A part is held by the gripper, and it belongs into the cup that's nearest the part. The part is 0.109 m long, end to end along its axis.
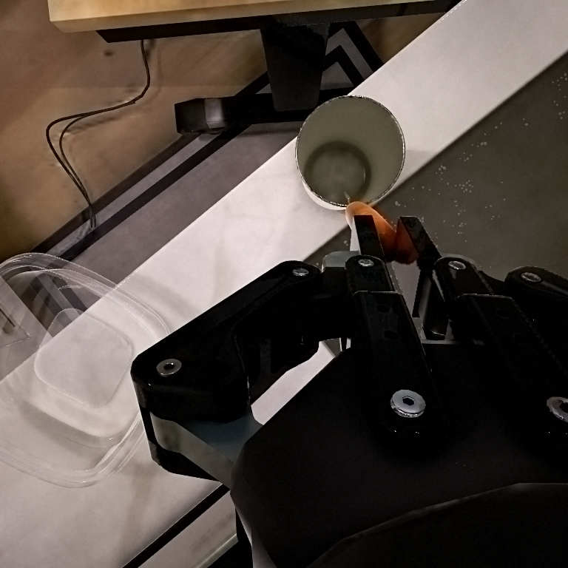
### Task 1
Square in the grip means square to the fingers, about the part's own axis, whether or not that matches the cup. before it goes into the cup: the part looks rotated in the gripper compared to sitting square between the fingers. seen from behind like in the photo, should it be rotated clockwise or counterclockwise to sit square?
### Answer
clockwise

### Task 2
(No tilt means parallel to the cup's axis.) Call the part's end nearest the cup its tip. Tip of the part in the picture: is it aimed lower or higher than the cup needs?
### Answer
higher

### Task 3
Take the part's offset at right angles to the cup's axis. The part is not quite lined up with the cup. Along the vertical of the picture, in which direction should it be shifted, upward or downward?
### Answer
Upward
